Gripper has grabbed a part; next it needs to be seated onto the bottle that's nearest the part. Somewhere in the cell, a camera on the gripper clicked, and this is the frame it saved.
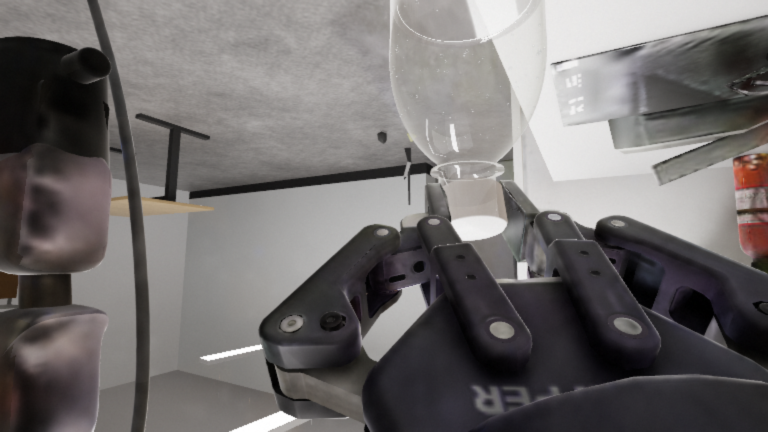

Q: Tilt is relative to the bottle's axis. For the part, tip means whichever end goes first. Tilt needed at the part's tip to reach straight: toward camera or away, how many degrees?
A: Toward, 16°

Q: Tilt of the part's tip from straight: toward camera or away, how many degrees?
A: Away, 16°

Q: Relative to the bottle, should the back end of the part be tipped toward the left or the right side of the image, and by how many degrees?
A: Toward the left side, 5 degrees

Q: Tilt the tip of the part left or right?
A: Right

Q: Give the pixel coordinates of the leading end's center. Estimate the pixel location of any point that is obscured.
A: (468, 193)

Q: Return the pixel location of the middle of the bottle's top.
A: (466, 174)

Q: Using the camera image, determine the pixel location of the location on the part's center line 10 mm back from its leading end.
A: (471, 213)

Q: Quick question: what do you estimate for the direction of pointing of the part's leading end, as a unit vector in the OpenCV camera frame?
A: [-0.02, -0.91, 0.40]

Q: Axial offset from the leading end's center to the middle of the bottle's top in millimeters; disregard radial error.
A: 8.9 mm

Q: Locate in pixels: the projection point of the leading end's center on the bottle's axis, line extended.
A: (466, 193)

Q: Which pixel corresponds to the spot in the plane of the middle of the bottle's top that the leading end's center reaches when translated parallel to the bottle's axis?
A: (468, 174)

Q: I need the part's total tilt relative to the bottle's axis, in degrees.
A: 17
